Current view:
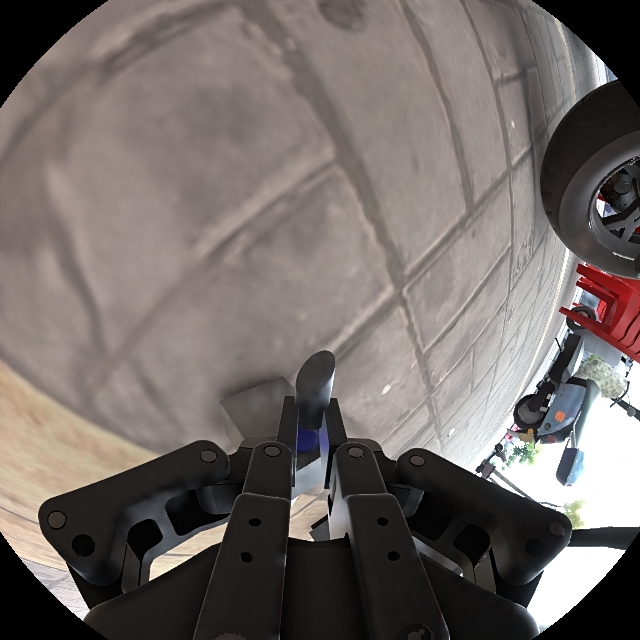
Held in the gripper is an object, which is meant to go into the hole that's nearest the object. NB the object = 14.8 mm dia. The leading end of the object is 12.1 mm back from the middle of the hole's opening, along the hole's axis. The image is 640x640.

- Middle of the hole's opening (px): (301, 438)
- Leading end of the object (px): (309, 420)
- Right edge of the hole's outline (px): (317, 439)
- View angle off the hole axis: 36°
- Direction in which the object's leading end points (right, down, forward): [-0.09, 0.88, 0.47]
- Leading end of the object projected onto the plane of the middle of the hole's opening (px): (307, 436)
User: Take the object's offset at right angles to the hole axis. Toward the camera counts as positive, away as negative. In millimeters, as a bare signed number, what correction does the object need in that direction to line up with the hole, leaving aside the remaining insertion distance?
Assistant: 1.7
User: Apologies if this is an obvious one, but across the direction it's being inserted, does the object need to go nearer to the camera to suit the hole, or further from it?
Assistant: nearer
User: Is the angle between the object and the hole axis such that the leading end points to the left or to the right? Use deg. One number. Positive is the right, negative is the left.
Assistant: 0
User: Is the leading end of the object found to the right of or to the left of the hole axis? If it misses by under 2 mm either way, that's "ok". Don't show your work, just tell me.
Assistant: Right
